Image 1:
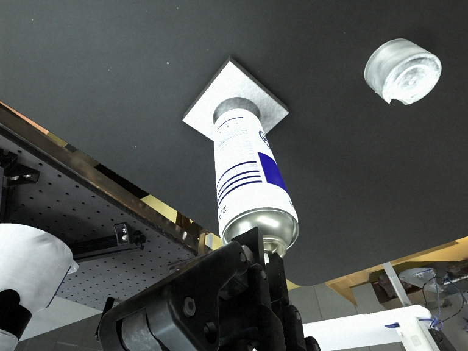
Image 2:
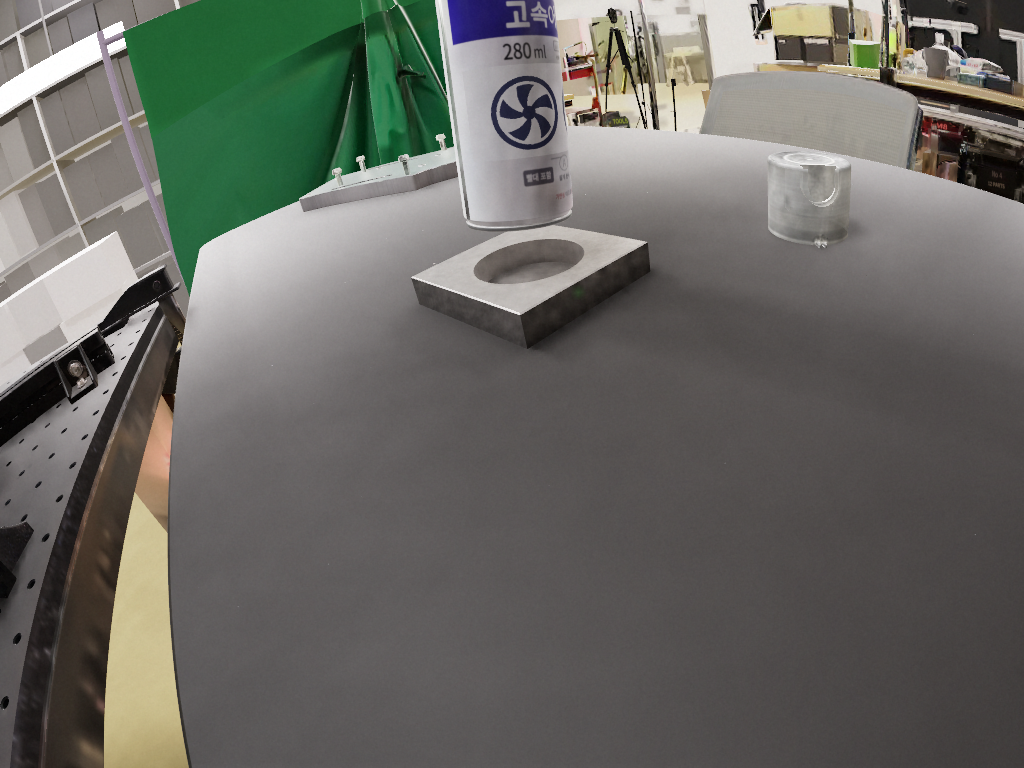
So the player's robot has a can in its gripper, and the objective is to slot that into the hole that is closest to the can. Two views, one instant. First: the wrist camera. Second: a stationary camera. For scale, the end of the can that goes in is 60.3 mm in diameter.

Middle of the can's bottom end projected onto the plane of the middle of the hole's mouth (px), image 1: (236, 119)
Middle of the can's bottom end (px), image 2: (519, 218)
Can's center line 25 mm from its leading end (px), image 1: (239, 140)
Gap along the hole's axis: 25.1 mm
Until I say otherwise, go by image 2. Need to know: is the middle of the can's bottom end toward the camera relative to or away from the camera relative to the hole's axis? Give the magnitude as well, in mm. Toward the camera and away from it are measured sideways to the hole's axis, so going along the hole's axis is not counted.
0.0 mm
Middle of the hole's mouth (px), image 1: (236, 119)
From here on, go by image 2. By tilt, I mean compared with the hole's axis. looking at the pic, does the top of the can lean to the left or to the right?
right
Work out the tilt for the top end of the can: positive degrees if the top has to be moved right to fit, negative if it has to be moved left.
-5°
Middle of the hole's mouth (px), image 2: (528, 259)
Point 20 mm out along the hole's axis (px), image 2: (521, 227)
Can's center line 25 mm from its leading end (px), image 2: (514, 174)
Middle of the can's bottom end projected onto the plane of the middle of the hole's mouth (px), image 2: (527, 259)
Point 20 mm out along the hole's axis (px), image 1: (237, 127)
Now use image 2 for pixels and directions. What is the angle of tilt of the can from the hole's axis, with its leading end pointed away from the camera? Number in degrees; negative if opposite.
-4
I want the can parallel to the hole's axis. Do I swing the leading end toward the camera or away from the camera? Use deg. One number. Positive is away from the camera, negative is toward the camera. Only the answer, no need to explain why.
+4
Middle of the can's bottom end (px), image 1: (237, 130)
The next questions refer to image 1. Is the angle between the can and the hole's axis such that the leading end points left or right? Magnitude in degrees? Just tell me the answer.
Left, 5°
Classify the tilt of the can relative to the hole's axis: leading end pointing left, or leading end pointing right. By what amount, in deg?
Left, 5°
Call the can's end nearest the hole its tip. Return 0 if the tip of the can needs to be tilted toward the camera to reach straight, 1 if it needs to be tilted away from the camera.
0
